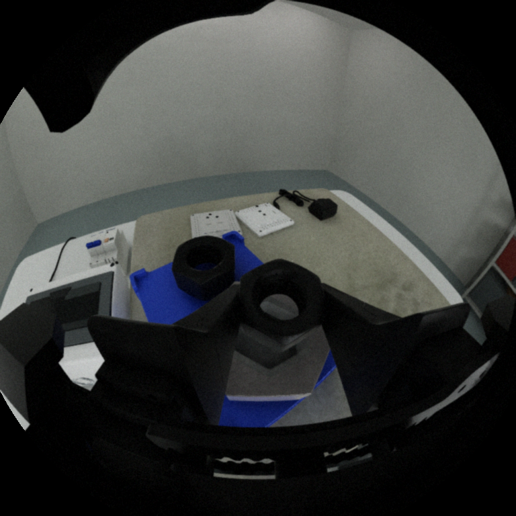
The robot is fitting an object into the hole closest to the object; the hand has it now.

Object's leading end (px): (277, 314)
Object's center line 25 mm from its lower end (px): (282, 297)
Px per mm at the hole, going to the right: 1.5
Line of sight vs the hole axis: 25.4°
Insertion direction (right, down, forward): [-0.07, 0.71, 0.70]
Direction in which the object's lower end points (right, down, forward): [0.00, 0.58, 0.81]
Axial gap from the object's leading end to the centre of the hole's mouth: 1.9 cm
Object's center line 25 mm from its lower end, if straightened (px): (285, 289)
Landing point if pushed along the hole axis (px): (273, 328)
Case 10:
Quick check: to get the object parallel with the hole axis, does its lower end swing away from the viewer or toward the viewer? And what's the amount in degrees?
Toward, 10.9°
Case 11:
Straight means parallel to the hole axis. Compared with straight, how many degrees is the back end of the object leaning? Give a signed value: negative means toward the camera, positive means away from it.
-10.9°
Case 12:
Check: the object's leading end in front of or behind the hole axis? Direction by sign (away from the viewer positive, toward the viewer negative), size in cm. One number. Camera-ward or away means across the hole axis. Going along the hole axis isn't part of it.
+0.4
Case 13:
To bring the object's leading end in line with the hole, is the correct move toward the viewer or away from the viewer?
Toward
